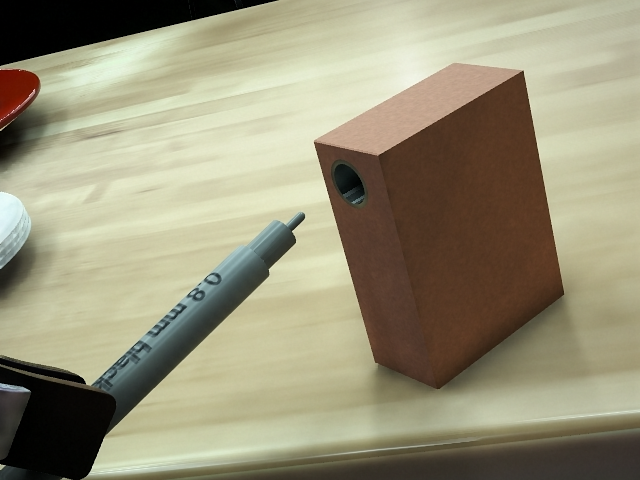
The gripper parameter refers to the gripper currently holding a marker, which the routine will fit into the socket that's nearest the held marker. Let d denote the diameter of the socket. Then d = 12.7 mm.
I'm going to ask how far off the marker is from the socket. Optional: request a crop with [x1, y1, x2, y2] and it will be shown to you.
[160, 90, 450, 380]
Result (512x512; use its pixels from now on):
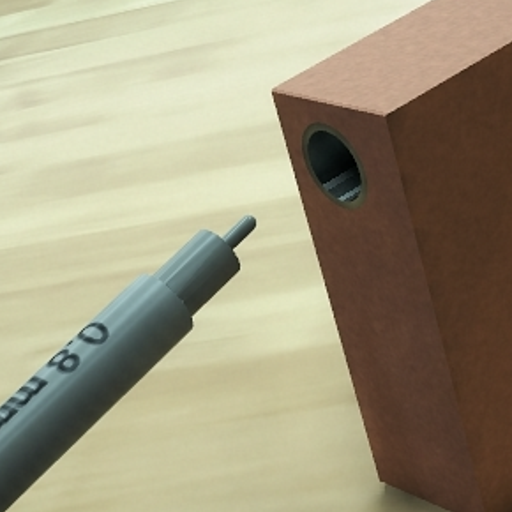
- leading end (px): (253, 218)
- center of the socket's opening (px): (334, 166)
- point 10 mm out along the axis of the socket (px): (287, 193)
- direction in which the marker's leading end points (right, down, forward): [0.65, -0.64, 0.41]
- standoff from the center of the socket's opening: 16 mm
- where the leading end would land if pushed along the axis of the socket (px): (329, 173)
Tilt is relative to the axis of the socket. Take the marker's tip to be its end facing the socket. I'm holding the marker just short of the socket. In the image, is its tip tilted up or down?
Up
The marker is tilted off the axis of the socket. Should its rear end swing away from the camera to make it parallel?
no
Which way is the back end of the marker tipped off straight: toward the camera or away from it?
The back end is tipped away from the camera.
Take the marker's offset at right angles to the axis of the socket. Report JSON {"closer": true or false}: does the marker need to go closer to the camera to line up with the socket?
{"closer": true}
